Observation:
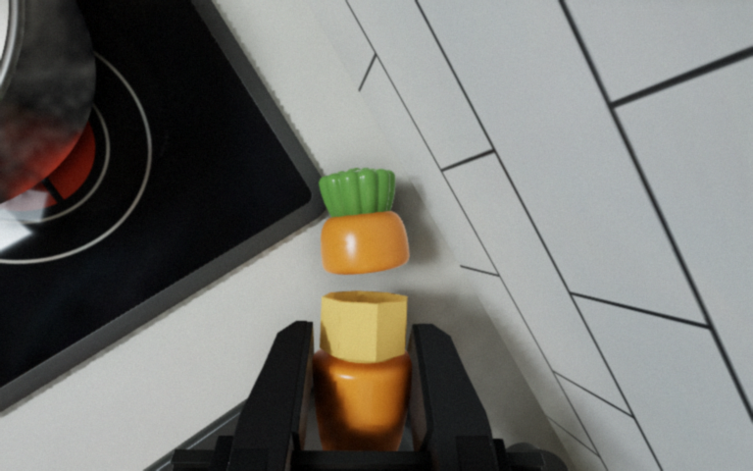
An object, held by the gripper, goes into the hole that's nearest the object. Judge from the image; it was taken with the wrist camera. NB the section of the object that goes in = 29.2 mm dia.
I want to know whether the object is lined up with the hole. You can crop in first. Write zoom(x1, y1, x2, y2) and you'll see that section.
zoom(170, 141, 500, 471)
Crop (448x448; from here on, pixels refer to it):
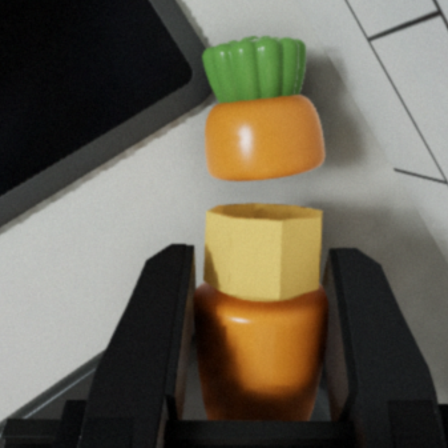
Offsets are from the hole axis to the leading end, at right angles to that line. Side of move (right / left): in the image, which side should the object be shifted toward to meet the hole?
Right
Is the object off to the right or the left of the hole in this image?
The left
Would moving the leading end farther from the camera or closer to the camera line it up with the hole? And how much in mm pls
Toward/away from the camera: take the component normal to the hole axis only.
Unclear from this view: somewhere between 14 mm farther and 25 mm farther. I'd look again from closer, or from another side.
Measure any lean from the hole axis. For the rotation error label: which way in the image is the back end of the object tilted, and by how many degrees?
Left, 8.7°
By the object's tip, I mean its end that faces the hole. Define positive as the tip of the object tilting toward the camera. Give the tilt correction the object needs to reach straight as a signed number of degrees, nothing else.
5.5
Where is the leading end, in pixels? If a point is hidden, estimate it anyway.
(266, 210)
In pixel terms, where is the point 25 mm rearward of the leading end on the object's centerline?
(262, 306)
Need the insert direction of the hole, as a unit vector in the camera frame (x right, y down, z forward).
[-0.11, -0.99, -0.07]
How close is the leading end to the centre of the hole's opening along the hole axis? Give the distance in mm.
7 mm
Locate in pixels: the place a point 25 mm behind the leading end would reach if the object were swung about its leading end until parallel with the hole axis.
(276, 302)
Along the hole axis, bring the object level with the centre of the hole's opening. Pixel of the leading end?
(263, 184)
